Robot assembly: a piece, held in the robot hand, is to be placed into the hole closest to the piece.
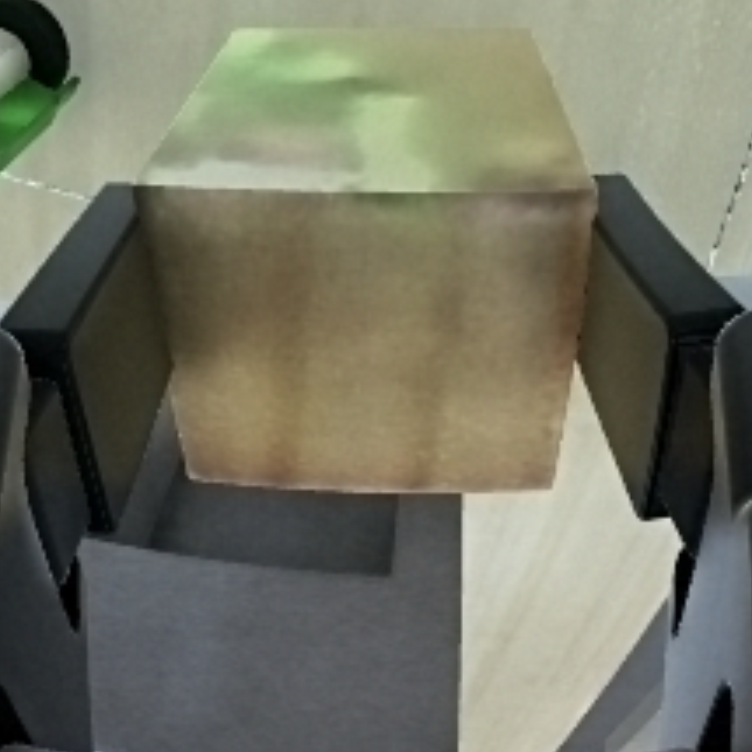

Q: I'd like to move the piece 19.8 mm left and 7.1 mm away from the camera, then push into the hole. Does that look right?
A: Yes. It's already straight, so go ahead.

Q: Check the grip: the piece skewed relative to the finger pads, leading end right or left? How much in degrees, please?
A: 1° left

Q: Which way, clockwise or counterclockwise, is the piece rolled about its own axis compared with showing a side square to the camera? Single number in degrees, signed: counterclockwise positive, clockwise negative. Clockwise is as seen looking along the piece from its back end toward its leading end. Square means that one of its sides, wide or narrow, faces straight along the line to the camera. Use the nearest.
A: -3

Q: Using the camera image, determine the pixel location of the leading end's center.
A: [378, 367]

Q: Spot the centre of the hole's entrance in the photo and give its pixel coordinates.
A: [261, 445]

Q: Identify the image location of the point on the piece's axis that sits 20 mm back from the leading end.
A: [376, 262]

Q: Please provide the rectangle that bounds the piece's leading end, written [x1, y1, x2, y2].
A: [187, 268, 553, 492]

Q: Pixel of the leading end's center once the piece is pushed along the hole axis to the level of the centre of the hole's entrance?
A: [379, 467]

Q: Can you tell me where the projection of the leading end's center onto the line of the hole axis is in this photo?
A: [249, 345]
